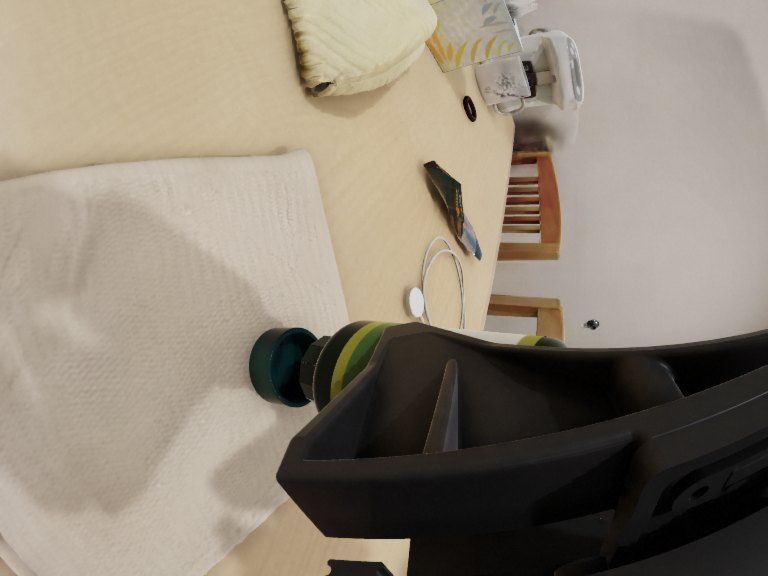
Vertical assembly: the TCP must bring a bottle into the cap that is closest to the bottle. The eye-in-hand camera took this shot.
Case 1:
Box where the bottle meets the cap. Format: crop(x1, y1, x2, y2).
crop(230, 310, 380, 460)
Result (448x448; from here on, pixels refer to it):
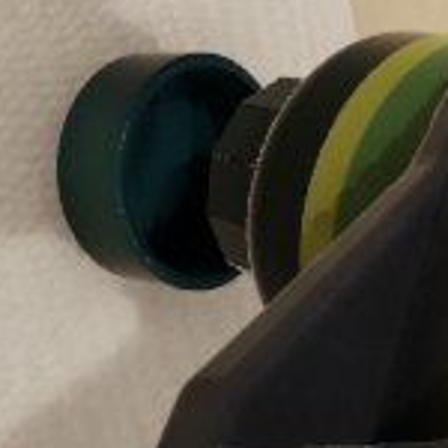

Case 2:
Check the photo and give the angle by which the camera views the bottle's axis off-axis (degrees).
42.6°

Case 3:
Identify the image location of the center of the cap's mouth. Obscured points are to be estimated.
[207, 172]

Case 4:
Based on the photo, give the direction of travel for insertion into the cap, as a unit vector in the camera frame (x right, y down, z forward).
[-0.85, 0.07, 0.52]

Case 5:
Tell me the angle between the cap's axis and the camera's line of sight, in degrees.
45.3°

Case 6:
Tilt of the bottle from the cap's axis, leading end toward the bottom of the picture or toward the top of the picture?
up

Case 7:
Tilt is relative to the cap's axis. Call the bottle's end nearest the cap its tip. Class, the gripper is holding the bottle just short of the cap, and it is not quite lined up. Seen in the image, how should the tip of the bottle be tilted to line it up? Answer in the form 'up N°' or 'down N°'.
down 7.0°

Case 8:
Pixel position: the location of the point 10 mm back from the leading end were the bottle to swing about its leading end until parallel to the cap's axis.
[344, 185]

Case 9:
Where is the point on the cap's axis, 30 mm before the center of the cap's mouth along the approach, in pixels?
[356, 184]

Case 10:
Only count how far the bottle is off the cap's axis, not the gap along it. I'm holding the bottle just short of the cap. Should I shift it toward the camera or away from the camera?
I should shift it toward the camera.

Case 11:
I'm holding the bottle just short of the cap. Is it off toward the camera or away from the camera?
It's off away from the camera.

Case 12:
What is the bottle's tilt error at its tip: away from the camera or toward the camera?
The tip is off by 7.6° away from the camera.

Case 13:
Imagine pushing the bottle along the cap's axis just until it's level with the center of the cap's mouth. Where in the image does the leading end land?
[217, 175]

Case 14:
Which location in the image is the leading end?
[292, 181]

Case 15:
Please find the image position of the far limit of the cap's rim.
[278, 178]

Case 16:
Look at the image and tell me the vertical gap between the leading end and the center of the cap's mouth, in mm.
16.2 mm

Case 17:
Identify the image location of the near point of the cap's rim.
[126, 164]

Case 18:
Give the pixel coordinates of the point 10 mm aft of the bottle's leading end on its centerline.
[337, 193]
